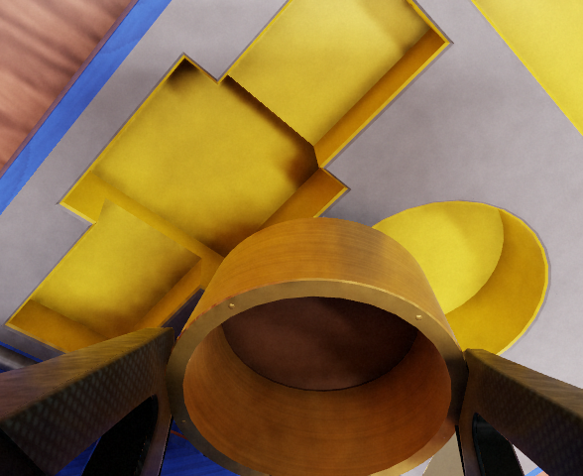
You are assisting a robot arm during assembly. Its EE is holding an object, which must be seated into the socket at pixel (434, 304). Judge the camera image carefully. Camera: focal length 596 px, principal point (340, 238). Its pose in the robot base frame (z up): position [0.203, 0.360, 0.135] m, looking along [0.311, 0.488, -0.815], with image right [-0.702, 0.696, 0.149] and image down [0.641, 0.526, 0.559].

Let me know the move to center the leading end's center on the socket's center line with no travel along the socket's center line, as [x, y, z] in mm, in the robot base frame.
[-15.5, 25.7, 0.0]
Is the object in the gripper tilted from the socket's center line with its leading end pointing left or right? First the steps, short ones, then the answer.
Leading end at (321, 310)
20 mm back along its center line: (318, 376)
If it were straight, that would be at (333, 376)
The difference has a component of 13.6 px left
At about 5.01 px/mm, that's 13.6 / 5.01 = 2.7 mm
Its rear end leans asin(2.7 / 20) = 8° that way, so its leading end points right
Answer: right
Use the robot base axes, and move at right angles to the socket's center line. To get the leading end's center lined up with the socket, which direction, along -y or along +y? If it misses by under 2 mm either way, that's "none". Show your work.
Move right ≈ 26.1 mm, along [-0.87, 0.49, 0.00]
Move farther from the camera ≈ 14.7 mm, along [0.49, 0.87, 0.00]
y: 26.1 × 0.49 + 14.7 × 0.87 = 25.6 mm
Answer: +y
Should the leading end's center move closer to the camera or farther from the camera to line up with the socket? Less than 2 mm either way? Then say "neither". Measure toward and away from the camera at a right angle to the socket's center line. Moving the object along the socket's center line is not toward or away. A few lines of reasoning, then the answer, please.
Leading end at (321, 310), socket at (434, 304)
Gap along the axis ≈ 6.3 mm
Pushed straight in, it lands at (317, 293)
Its miss has a component of 45.5 px closer to the camera
Scale that way ≈ 3.1 px/mm
Offset = 45.5 / 3.1 = 14.7 mm
Answer: farther
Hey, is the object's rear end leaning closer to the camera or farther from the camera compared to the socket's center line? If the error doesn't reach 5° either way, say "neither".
neither
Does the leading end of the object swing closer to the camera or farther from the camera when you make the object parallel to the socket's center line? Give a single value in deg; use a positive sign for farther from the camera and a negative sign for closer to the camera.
-3
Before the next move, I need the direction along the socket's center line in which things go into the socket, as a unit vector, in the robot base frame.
[0.00, 0.00, -1.00]
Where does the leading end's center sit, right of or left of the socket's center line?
left
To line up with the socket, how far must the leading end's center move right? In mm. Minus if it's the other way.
26.1
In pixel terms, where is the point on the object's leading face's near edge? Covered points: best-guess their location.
(286, 219)
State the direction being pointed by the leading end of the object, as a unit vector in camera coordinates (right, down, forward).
[0.00, -0.55, 0.83]
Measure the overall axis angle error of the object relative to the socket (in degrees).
8
